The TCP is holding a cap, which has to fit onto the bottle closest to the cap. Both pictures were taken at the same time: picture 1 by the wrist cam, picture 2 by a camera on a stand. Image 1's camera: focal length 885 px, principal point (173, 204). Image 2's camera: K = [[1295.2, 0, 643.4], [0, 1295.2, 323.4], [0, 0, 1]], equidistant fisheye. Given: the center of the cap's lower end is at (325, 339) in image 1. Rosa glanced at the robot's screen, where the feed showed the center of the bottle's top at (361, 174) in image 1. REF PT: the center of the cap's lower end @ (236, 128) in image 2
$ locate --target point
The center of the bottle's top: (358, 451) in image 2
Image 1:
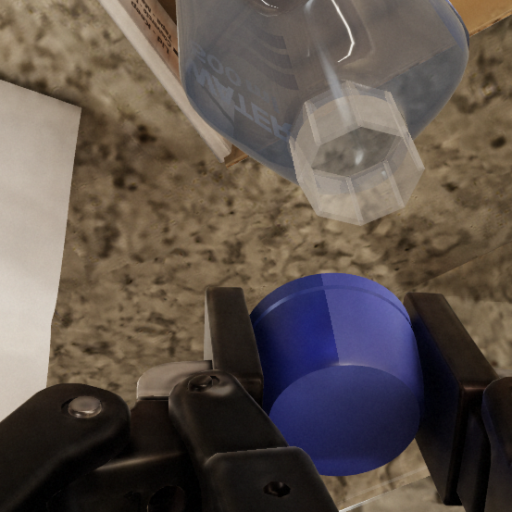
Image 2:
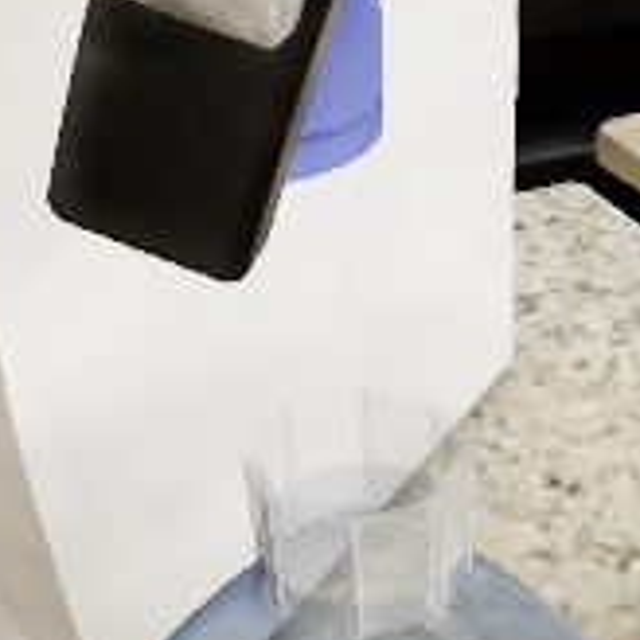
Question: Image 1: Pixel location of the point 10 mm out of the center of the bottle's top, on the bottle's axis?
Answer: (369, 202)
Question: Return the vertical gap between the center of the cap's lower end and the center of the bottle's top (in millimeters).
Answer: 33.9
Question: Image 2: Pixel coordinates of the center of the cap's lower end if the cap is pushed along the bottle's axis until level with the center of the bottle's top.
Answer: (256, 388)
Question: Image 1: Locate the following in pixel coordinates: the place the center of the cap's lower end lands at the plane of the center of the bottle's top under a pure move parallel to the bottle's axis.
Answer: (303, 230)
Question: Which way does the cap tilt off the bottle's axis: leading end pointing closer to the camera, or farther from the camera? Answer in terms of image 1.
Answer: farther
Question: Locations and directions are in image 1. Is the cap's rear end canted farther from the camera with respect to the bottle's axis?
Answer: no
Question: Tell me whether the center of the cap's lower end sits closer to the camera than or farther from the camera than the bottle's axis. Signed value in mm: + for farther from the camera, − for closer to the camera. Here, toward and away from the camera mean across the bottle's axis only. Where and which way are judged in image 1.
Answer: 10.5
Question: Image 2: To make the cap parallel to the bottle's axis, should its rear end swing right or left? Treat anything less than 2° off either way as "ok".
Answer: left
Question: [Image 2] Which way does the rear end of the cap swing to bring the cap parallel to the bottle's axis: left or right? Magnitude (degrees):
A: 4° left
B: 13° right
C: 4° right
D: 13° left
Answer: A
